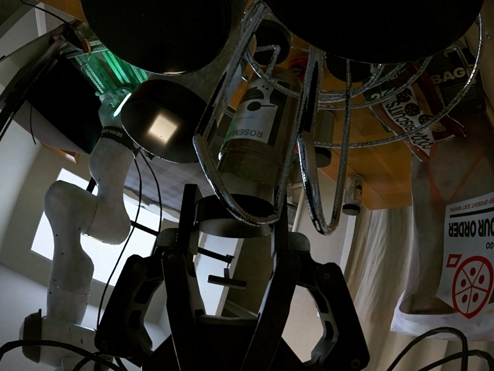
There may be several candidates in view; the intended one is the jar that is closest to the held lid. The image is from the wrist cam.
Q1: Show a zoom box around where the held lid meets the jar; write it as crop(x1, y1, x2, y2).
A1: crop(180, 130, 340, 290)
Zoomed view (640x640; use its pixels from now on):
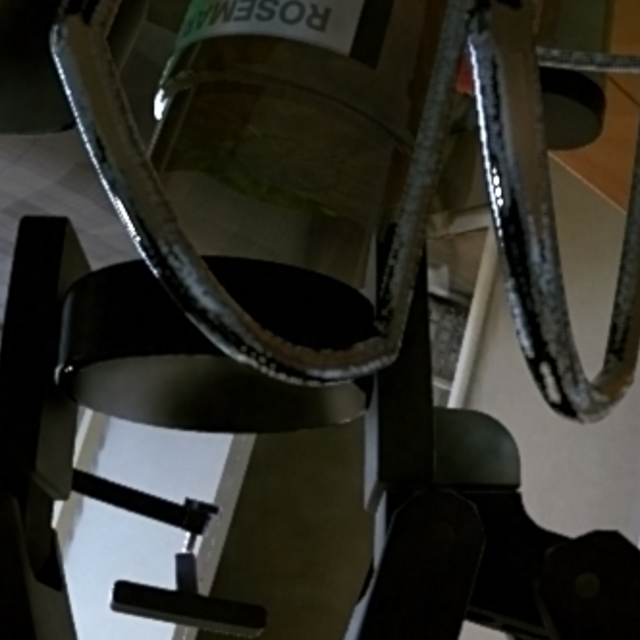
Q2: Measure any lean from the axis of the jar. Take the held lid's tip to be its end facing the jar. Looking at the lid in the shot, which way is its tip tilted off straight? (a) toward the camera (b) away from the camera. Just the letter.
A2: b
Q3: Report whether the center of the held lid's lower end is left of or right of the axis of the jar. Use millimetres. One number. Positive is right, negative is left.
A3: -2.1
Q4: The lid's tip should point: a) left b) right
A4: b
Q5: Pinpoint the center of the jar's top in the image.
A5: (283,160)
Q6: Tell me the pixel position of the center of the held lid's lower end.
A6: (220,316)
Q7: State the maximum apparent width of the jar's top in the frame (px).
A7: 243 px
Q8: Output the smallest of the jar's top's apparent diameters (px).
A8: 101 px
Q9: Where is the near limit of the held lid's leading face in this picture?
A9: (233,254)
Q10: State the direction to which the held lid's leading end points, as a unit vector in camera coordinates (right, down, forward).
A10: [0.03, -0.90, 0.43]
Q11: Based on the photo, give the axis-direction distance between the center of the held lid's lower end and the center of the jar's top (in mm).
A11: 26.1 mm
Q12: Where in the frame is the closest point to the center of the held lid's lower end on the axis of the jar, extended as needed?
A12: (233,320)
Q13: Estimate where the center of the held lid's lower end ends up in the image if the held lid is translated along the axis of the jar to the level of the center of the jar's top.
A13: (270,157)
